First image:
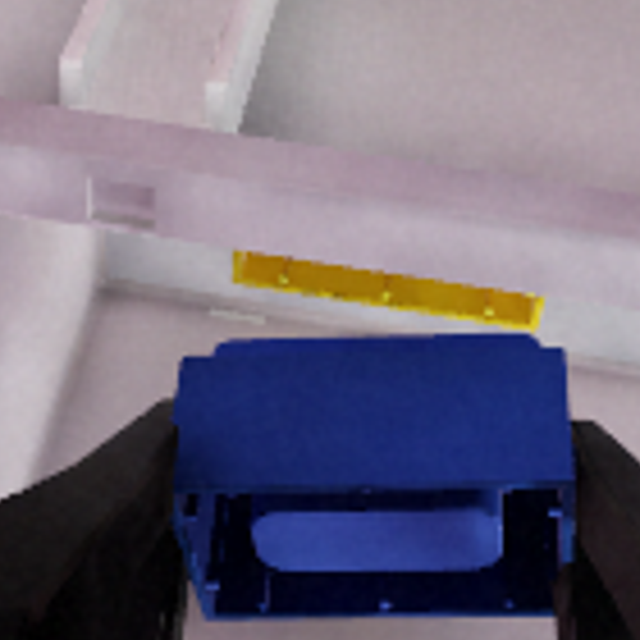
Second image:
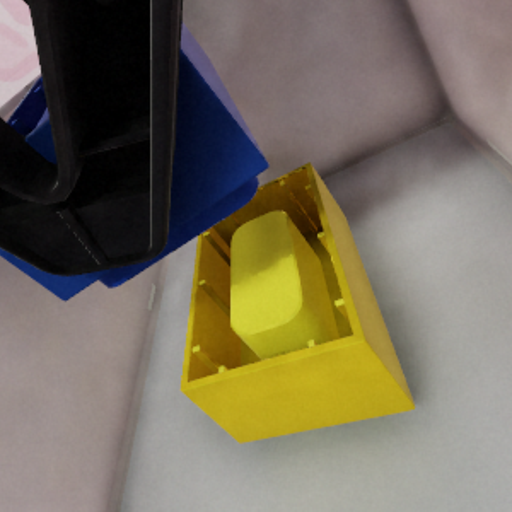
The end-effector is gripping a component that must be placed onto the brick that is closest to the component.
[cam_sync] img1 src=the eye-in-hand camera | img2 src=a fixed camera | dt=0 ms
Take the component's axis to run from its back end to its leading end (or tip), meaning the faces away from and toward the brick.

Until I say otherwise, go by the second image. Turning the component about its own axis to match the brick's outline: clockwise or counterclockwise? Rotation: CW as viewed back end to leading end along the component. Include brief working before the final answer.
Across its leading end, its midline runs from (113, 208) to (232, 124)
Matched to the brick, that would run from (115, 200) to (233, 130)
So it's rolled about 10° counterclockwise
Final answer: Clockwise
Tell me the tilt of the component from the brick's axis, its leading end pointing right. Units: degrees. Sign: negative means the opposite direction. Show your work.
Leading end at (169, 168)
10 mm back along its center line: (132, 128)
If it were straight, that would be at (134, 125)
The difference has a component of 3.1 px left
At about 5.99 px/mm, that's 3.1 / 5.99 = 0.5 mm
Its back end leans asin(0.5 / 10) = 3° that way, so its leading end points right
Final answer: 3
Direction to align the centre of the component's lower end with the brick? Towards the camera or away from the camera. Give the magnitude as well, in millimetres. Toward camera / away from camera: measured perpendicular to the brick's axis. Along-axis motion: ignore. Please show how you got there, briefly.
The second image: leading end at (169, 168), brick at (255, 257)
The first image: leading end at (382, 395), brick at (394, 239)
Let g be the gap along the axis, d the offset away from the second image's camera, and s the offset to the right in the second image
s ≈ -2.0 mm
In the second image it looks 20.8 mm out along the axis: 0.79 g + 0.62 d + 0.01 s = 20.8
In the first image it looks 1.6 mm across the axis (right is positive): -0.91 d - 0.42 s = 1.6
Solving: g = 27.0 mm, d = -0.8 mm
Final answer: 0.8 mm away
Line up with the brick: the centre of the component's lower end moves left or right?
Right
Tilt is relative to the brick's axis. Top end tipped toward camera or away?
toward
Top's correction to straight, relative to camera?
4° away from the camera.
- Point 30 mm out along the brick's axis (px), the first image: (369, 404)
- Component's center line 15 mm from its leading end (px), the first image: (378, 493)
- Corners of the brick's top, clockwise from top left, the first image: (236, 134), (578, 188), (537, 334), (228, 284)
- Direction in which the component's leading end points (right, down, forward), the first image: [0.03, -0.70, 0.71]
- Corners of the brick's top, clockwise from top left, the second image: (199, 215), (310, 160), (367, 341), (178, 392)
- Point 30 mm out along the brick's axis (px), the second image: (167, 148)
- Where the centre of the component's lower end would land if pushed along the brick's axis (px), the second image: (249, 265)
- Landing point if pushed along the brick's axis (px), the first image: (404, 247)
